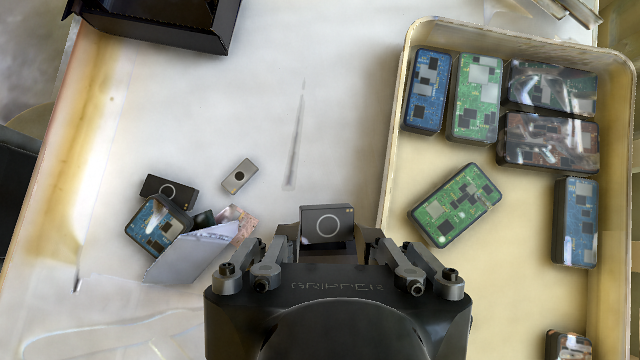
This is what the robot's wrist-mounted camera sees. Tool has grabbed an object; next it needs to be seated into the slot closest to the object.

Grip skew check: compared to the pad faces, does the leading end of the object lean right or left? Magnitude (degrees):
1.9° right
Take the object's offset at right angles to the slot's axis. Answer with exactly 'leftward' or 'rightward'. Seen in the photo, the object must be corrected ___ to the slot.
leftward
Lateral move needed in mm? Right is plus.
-5 mm
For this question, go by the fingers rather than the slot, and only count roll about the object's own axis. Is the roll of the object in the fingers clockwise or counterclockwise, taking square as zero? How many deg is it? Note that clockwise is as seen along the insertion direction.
10.7° counterclockwise
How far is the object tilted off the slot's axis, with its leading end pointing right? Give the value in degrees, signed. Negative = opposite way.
-1.6
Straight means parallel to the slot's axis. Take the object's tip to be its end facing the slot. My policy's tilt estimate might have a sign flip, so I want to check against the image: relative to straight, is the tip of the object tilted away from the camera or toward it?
The tip is tilted toward the camera.
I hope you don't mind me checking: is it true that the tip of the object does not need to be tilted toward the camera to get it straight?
Yes
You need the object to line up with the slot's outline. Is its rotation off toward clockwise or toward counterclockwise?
It's off toward counterclockwise.
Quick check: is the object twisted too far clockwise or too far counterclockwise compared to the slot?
counterclockwise
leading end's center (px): [326, 239]
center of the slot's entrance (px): [319, 246]
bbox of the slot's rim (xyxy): [292, 241, 346, 251]
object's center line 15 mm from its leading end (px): [326, 218]
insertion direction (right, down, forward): [0.03, 0.96, 0.27]
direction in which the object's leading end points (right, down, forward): [0.00, 0.98, 0.20]
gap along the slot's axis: 5 mm
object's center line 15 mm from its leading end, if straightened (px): [325, 219]
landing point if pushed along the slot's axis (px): [326, 246]
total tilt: 4.7°
